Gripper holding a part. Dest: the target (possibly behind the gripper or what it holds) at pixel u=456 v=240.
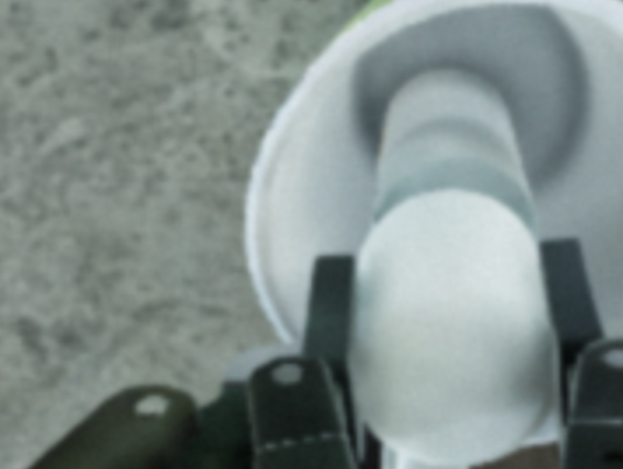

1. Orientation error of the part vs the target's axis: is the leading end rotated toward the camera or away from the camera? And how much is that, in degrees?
toward, 3.3°

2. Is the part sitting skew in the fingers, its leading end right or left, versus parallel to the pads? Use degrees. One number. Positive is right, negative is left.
-0.5

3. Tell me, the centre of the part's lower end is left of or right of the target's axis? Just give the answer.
left

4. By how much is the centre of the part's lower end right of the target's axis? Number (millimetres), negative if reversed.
-2.1

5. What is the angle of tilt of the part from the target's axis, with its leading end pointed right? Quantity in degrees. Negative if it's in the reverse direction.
0.0

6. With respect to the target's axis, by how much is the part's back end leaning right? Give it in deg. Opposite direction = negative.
0.0
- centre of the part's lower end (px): (448, 273)
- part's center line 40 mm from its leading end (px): (456, 384)
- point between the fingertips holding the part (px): (451, 294)
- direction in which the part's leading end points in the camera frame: [-0.04, -0.45, 0.89]
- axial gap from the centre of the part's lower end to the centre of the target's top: 17.8 mm
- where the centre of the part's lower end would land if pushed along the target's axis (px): (446, 239)
